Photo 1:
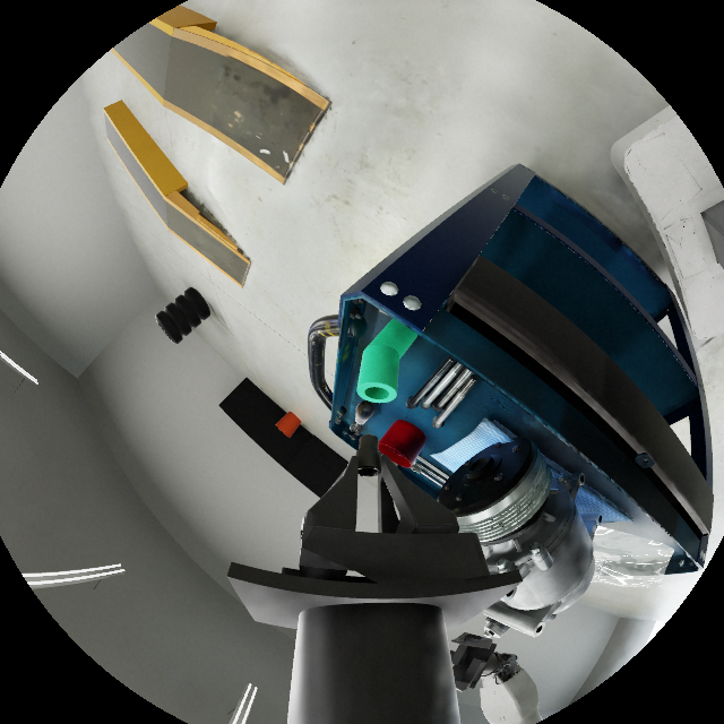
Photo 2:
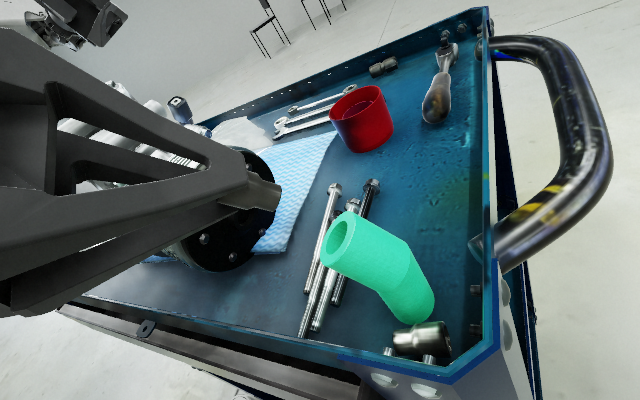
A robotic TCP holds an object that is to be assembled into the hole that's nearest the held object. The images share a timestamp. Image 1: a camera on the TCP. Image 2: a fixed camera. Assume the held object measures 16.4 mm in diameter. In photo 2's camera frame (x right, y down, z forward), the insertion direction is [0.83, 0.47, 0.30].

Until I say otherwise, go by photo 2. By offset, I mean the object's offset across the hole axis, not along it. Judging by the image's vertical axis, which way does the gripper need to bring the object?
Down
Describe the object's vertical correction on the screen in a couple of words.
Move it down
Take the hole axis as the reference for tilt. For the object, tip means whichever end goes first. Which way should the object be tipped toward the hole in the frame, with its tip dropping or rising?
dropping
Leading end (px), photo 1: (369, 438)
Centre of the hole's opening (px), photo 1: (376, 393)
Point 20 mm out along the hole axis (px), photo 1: (373, 418)
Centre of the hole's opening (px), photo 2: (336, 237)
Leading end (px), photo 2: (277, 198)
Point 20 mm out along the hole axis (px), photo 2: (300, 218)
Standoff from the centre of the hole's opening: 34.0 mm
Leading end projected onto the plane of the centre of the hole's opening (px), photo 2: (338, 231)
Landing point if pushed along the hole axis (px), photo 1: (374, 395)
